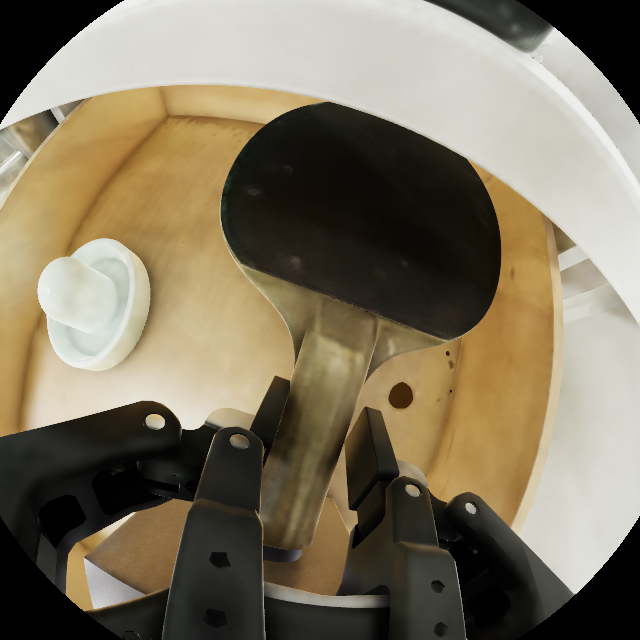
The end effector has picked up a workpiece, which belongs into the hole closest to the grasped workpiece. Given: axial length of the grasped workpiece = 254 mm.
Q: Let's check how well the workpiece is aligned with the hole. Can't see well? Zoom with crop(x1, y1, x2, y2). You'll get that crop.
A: crop(100, 290, 450, 640)
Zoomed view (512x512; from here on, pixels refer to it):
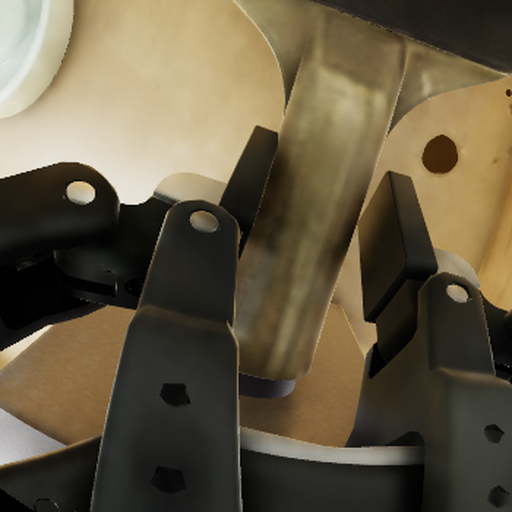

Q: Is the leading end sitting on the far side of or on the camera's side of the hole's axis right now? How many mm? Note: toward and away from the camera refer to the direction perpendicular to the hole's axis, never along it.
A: Camera's side, 2 mm

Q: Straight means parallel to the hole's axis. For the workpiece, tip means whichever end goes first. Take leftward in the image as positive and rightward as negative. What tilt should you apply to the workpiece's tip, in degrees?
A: -2°

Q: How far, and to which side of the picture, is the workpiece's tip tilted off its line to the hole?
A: 2° to the left

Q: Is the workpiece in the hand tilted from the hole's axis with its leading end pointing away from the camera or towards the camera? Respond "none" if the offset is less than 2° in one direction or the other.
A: none

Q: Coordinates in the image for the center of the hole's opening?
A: (237, 365)

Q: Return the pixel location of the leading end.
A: (251, 352)

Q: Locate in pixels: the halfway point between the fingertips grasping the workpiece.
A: (320, 181)

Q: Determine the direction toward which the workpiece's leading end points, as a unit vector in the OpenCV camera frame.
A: [-0.32, 0.92, -0.24]

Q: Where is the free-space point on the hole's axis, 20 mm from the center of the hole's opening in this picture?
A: (253, 315)

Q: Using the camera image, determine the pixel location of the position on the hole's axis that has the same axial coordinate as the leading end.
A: (244, 346)

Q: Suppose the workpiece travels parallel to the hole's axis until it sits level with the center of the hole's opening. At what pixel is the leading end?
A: (245, 372)

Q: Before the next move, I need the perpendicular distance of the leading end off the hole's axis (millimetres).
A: 4 mm
